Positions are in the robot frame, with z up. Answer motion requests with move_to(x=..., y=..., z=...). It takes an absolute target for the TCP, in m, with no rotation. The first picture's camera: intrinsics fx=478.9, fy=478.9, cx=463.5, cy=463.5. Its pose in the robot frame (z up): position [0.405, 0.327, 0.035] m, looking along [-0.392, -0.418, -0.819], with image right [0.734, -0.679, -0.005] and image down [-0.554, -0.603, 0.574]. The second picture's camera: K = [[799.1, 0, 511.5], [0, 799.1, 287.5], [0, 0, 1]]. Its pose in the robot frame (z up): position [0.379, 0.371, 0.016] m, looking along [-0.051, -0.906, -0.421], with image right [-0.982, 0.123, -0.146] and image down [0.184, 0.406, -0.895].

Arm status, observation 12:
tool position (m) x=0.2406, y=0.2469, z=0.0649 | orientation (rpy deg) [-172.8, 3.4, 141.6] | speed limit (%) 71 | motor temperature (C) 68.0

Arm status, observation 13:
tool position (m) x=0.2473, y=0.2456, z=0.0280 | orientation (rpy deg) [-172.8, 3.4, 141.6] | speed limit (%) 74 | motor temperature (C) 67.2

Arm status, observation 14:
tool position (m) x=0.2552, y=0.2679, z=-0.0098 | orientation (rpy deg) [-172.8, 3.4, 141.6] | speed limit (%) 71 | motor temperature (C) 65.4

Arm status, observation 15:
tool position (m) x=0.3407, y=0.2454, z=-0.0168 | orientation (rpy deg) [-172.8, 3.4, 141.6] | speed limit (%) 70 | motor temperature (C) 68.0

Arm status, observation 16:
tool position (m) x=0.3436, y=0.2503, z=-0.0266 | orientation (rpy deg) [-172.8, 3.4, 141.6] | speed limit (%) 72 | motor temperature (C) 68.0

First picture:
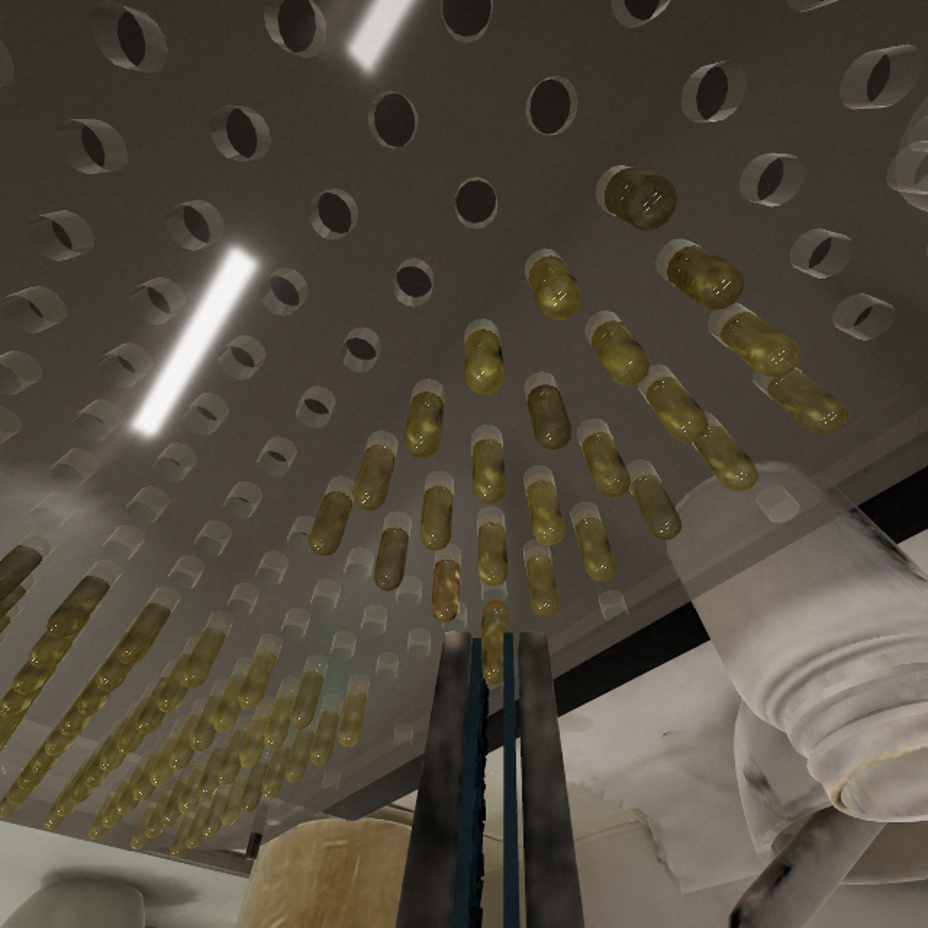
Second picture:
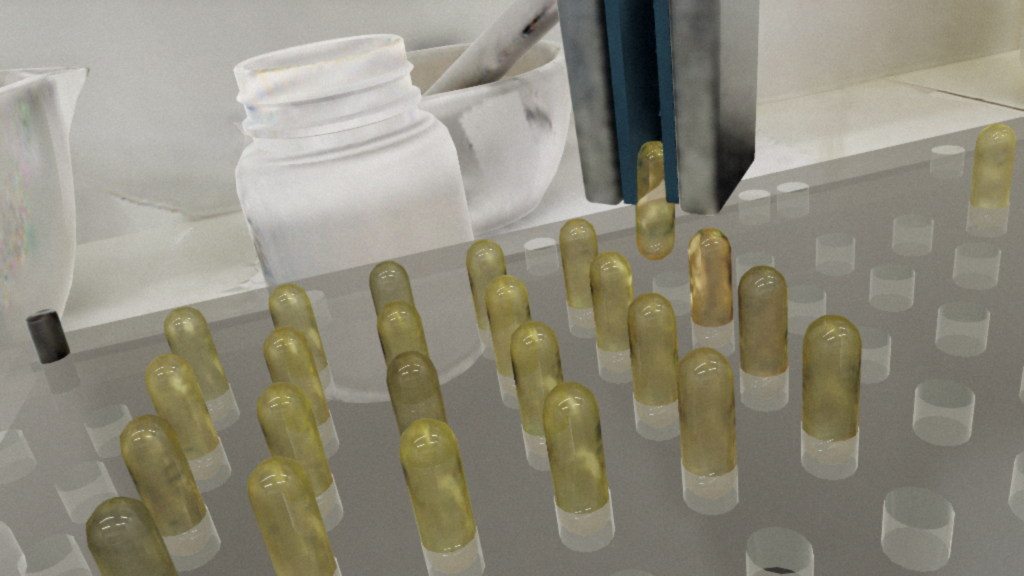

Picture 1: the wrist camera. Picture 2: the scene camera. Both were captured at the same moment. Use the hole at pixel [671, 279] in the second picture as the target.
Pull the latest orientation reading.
[-172.8, 3.4, 141.6]

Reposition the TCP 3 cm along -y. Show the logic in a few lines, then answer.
Now at x=0.3436, y=0.2503, z=-0.0266
Move by x=0.0000, y=-0.0300, z=0.0000
x: 0.3436 + 0.0000 = 0.3436
y: 0.2503 - 0.0300 = 0.2203
z: -0.0266 + 0.0000 = -0.0266
Final answer: move_to(x=0.3436, y=0.2203, z=-0.0266)
